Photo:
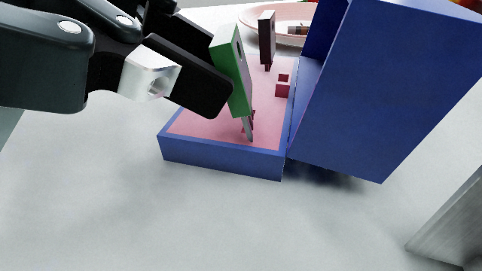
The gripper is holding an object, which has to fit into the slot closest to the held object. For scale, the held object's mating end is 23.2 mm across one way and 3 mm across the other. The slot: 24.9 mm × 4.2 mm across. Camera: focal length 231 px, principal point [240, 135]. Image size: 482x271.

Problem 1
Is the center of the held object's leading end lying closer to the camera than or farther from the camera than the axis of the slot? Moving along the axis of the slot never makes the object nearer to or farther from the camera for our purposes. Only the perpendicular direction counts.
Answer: closer

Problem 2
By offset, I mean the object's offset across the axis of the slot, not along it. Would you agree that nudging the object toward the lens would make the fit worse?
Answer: Yes

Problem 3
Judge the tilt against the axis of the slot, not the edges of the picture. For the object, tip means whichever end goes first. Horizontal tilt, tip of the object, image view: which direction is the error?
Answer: Right

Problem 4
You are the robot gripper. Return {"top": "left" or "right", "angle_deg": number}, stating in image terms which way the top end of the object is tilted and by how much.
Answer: {"top": "left", "angle_deg": 15}

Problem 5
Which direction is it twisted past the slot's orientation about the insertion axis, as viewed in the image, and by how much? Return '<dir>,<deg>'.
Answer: counterclockwise,10

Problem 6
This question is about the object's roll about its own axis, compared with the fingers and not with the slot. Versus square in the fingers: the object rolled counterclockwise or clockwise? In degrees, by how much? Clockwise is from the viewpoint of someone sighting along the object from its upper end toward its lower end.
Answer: counterclockwise, 2 deg

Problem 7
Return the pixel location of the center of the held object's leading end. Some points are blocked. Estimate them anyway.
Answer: [252, 130]

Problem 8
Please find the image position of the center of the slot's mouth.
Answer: [248, 120]

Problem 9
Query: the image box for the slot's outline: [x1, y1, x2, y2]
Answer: [241, 109, 255, 133]

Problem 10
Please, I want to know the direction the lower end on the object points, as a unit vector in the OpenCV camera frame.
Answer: [0.25, 0.75, 0.61]

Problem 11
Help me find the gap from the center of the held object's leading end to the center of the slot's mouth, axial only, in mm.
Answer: 1.2 mm

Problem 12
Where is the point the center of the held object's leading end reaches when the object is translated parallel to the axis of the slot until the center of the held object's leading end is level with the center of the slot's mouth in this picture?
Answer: [252, 131]
